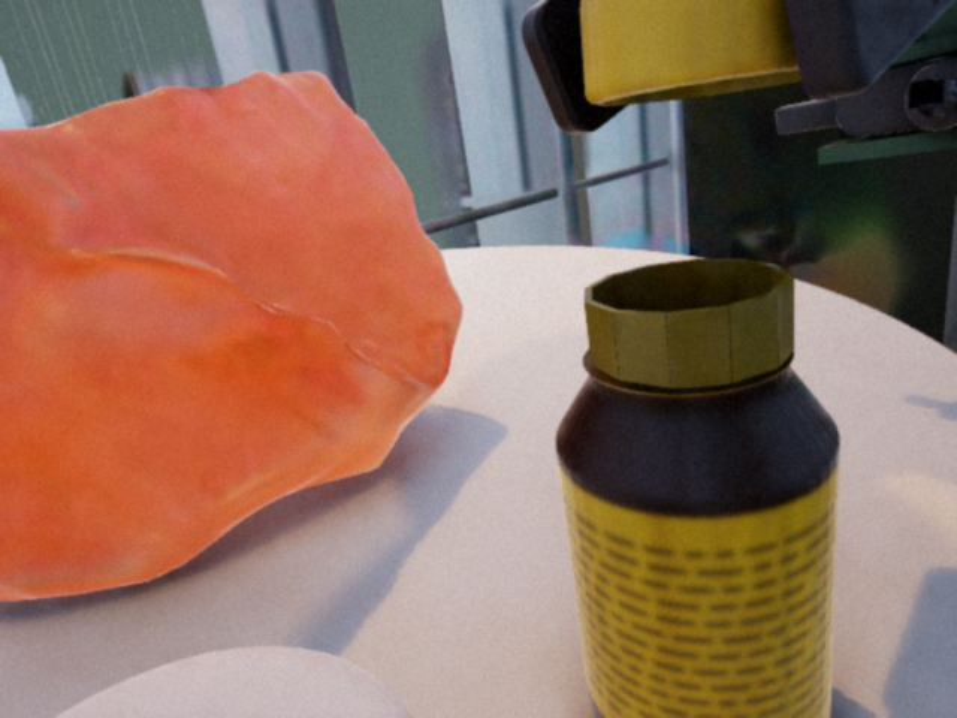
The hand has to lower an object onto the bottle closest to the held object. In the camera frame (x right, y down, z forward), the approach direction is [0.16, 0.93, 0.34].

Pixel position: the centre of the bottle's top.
(682, 282)
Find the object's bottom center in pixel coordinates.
(722, 89)
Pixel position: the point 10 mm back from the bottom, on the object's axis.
(721, 18)
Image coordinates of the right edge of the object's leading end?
(875, 66)
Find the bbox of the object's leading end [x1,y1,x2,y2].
[587, 62, 878, 109]
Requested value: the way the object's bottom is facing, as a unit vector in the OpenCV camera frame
[0.13, 0.95, 0.28]
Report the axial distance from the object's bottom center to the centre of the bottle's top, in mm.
31.4
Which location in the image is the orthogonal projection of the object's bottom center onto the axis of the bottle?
(672, 97)
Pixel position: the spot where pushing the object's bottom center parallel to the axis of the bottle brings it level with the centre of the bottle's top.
(728, 284)
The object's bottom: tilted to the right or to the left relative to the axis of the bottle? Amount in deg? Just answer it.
1° left
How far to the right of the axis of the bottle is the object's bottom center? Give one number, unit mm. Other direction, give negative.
7.6
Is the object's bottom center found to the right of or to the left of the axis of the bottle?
right
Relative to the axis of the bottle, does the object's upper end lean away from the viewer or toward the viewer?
away
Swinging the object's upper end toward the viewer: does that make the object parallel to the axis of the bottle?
yes
